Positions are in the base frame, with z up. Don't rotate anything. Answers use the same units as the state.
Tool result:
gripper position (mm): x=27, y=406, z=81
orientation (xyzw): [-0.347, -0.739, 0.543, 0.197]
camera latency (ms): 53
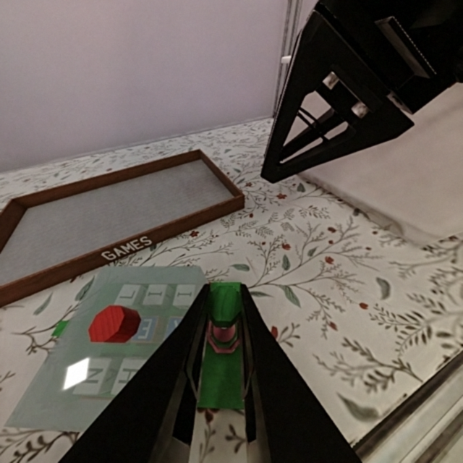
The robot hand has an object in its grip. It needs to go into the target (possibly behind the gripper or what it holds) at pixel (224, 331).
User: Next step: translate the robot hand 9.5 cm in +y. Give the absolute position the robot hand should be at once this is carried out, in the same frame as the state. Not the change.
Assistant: x=27, y=501, z=81
